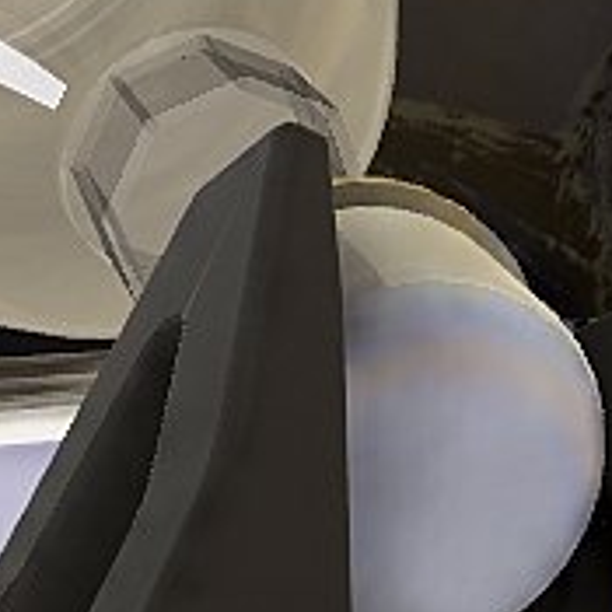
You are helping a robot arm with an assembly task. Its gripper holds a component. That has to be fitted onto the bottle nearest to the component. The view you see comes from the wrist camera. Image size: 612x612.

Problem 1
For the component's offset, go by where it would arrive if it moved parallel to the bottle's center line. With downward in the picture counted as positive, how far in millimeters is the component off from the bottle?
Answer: +4.1 mm
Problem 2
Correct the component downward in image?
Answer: No
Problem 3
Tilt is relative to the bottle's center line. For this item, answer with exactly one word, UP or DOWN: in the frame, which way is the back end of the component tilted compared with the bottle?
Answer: UP
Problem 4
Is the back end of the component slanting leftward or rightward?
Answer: It slants leftward.
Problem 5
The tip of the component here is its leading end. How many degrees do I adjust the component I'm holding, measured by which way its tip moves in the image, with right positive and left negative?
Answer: -3°
